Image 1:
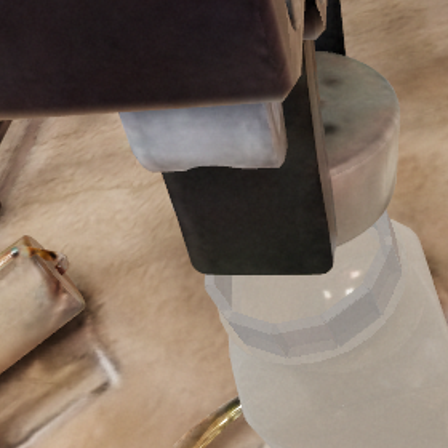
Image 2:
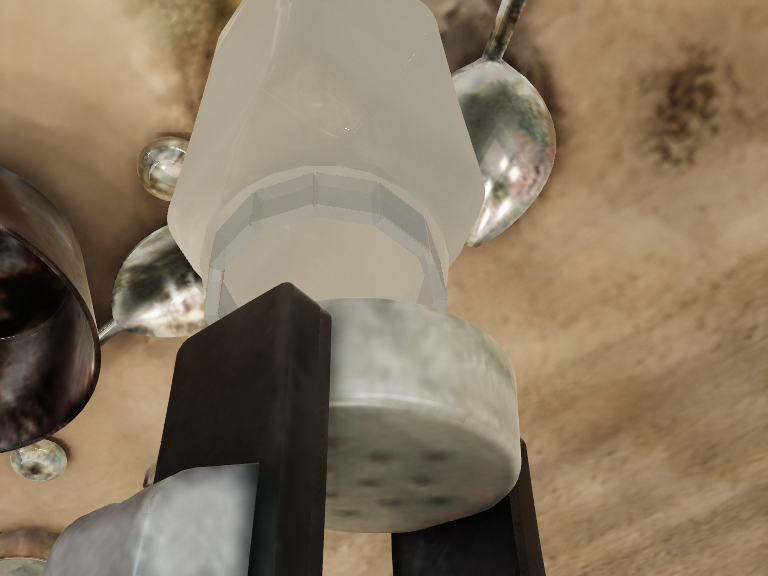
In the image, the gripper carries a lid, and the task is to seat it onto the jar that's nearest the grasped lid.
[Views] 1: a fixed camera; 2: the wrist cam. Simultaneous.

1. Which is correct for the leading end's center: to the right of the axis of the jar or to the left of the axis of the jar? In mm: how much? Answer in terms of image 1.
3.7 mm right
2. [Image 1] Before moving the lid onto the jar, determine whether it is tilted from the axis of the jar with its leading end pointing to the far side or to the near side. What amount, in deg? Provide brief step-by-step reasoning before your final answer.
Leading end at x=280, y=181
10 mm back along its center line: x=275, y=136
If it were straight, that would be at x=261, y=142
The difference has a component of 1.1 px to the far side
At about 3.72 px/mm, that's 1.1 / 3.72 = 0.3 mm
Its rear end leans asin(0.3 / 10) = 2° that way, so its leading end points to the near side
Final answer: 2 degrees to the near side
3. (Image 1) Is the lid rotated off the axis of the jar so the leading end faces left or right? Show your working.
Leading end at x=280, y=181
10 mm back along its center line: x=275, y=136
If it were straight, that would be at x=261, y=142
The difference has a component of 16.0 px right
At about 5.92 px/mm, that's 16.0 / 5.92 = 2.7 mm
Its rear end leans asin(2.7 / 10) = 16° that way, so its leading end points left
Final answer: left
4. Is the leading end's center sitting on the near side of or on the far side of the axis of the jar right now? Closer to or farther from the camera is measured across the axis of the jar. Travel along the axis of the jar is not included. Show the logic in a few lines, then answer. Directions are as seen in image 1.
Image 1: leading end at x=280, y=181, jar at x=291, y=246
Image 2: leading end at x=371, y=377, jar at x=326, y=308
Let g be the gap along the axis, d the offset away from image 1's camera, and s the offset to the right in image 1
s ≈ 3.7 mm
In image 1 it looks 11.4 mm out along the axis: 0.66 g + 0.75 d - 0.02 s = 11.4
In image 2 it looks 6.5 mm across the axis (right is positive): 0.93 d - 0.37 s = 6.5
Solving: g = 7.8 mm, d = 8.5 mm
Final answer: far side
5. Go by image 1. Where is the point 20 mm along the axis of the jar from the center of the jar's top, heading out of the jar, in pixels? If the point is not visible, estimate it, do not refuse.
x=252, y=173
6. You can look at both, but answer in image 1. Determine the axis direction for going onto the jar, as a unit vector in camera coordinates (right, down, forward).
[0.40, 0.61, 0.68]
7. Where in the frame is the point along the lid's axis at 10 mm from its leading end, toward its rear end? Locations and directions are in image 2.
x=368, y=440
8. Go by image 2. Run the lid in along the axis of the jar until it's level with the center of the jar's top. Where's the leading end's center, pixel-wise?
x=369, y=341
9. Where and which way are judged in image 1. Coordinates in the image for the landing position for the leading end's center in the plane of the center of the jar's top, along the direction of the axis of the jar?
x=294, y=207
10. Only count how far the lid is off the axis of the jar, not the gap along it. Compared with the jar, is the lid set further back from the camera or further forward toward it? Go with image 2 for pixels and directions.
Further back
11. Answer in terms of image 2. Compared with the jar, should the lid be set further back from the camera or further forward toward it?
Further forward
